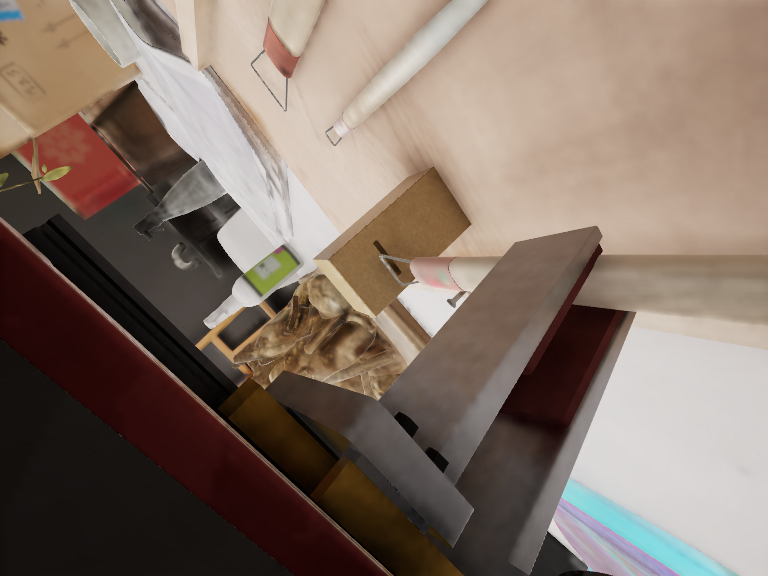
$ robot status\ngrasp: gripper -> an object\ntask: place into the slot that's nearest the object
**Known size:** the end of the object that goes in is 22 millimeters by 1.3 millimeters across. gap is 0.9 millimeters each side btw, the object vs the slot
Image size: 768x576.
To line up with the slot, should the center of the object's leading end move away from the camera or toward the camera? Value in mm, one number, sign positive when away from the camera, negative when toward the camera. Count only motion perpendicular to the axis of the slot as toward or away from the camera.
-1
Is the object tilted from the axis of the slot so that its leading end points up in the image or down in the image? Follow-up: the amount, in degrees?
down, 0.5°
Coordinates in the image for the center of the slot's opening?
(387, 258)
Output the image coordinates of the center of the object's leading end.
(389, 270)
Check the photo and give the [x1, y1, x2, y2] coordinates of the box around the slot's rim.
[372, 239, 402, 276]
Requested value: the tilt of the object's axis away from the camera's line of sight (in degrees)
25.0°
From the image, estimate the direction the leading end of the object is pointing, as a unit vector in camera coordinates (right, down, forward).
[-0.41, -0.07, 0.91]
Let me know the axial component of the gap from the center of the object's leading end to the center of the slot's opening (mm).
2 mm
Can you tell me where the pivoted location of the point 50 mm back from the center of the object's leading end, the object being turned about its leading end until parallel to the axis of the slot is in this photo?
(438, 273)
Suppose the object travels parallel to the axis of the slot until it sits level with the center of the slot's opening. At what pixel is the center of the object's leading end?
(388, 270)
